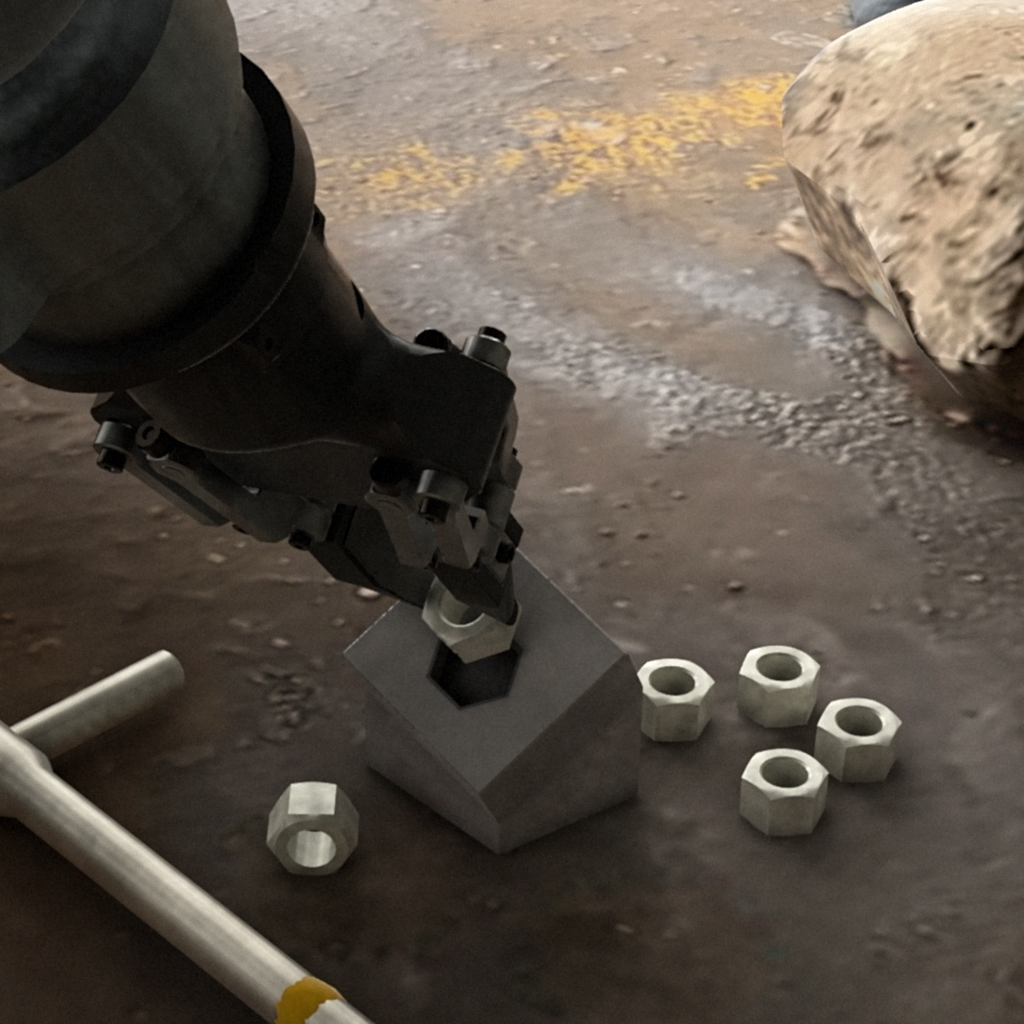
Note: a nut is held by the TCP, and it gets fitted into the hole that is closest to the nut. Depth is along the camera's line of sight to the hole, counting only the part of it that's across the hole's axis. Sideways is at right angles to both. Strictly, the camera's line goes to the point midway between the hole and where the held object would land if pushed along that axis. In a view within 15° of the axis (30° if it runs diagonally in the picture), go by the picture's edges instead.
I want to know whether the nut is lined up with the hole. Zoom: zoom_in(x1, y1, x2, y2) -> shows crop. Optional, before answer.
zoom_in(390, 520, 650, 780)
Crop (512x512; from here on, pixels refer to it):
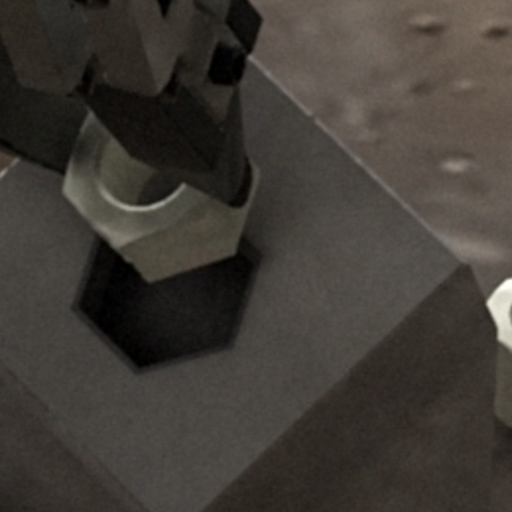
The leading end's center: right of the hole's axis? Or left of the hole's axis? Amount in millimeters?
right, 7 mm
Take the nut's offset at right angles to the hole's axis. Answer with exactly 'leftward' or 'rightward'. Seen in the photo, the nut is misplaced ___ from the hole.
rightward
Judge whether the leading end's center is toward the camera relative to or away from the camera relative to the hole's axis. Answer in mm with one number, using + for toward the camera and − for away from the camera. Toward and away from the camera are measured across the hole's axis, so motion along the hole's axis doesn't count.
-6
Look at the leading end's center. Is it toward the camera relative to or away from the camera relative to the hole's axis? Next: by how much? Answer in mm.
away, 6 mm
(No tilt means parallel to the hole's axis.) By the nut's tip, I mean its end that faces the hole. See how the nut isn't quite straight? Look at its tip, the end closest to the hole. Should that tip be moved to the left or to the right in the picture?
Left
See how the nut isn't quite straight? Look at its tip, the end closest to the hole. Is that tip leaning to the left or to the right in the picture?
Right
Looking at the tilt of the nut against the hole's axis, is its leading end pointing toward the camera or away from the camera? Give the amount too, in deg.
toward, 6 deg
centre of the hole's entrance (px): (166, 282)
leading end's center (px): (181, 204)
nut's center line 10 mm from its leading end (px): (155, 173)
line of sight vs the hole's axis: 23 deg
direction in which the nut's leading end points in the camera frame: [0.31, 0.42, 0.85]
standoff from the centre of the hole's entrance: 6 mm
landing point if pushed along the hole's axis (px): (189, 219)
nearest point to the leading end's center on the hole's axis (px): (157, 267)
